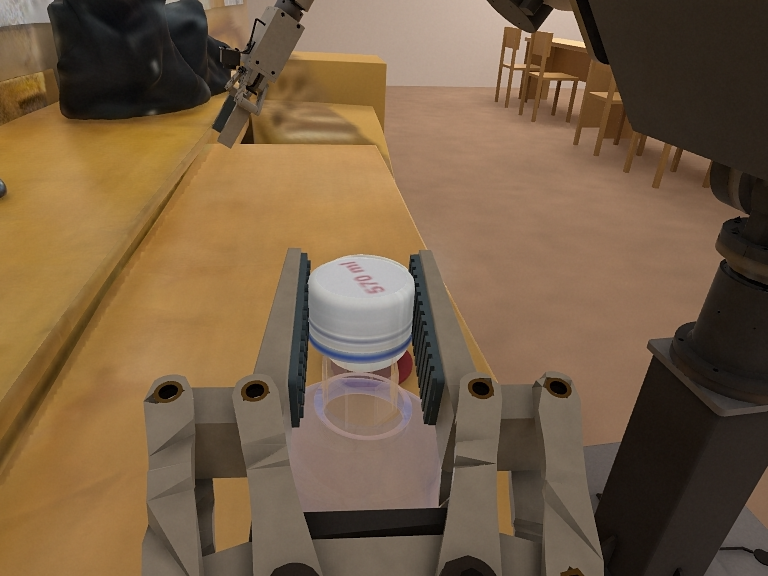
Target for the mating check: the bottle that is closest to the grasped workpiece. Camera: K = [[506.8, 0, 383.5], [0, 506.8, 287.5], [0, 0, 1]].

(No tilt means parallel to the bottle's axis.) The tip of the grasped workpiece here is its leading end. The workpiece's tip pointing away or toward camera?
toward
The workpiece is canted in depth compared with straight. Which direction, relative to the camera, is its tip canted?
Toward the camera
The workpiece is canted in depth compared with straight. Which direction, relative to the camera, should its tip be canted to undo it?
Away from the camera
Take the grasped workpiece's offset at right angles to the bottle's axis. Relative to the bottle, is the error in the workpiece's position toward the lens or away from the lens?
Toward the lens
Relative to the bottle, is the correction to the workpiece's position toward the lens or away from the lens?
Away from the lens
